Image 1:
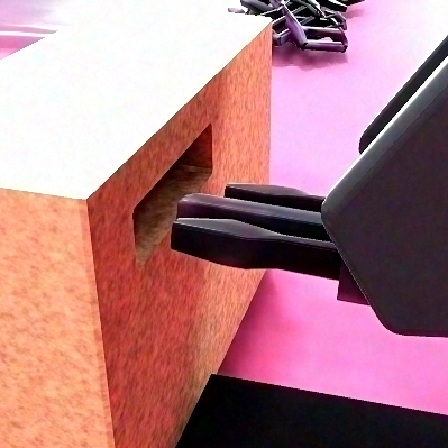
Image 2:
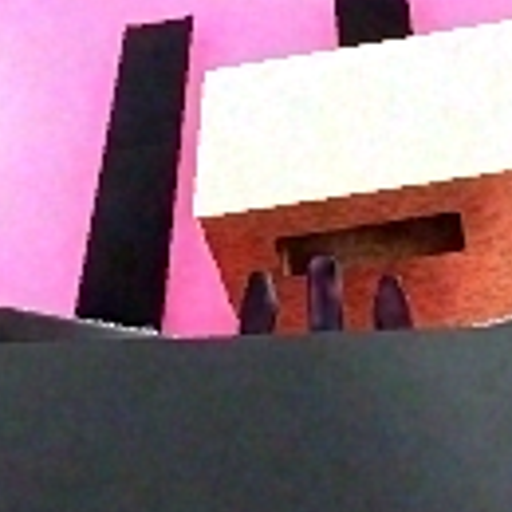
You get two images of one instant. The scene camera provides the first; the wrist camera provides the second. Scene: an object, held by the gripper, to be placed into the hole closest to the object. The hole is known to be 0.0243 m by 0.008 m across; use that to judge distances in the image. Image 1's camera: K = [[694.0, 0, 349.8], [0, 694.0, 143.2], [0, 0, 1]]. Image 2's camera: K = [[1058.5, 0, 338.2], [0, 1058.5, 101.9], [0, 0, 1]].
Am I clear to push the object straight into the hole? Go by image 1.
No. Turn the object 15 deg counterclockwise, as seen from its tail end. Shift the object 2.3 mm up in the image and 5.7 mm away from the camera. Then slide it straight in.
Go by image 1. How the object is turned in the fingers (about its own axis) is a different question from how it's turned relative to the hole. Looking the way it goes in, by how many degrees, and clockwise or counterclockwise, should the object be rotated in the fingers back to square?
It should be rotated 6° counterclockwise back to square.
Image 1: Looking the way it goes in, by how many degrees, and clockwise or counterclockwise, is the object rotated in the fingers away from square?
It's rotated 6° clockwise away from square.
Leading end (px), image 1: [182, 209]
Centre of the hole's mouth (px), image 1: [178, 188]
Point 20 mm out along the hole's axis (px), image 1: [337, 211]
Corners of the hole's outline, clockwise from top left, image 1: [211, 121], [212, 172], [137, 272], [132, 210]
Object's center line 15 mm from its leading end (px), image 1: [309, 230]
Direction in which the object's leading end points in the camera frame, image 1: [-0.98, -0.15, 0.12]
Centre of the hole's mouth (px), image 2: [370, 244]
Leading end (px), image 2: [323, 263]
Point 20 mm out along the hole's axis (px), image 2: [381, 376]
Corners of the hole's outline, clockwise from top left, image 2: [272, 238], [459, 210], [466, 250], [285, 277]
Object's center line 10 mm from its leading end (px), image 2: [325, 328]
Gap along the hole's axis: 2.9 mm
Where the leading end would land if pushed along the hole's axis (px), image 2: [323, 246]
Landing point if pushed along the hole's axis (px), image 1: [157, 205]
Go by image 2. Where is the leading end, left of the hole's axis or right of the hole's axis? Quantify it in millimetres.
Left, 6.1 mm
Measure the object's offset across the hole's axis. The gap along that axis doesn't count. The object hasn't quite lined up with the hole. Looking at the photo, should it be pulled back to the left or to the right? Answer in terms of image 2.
It should be pulled back to the right.
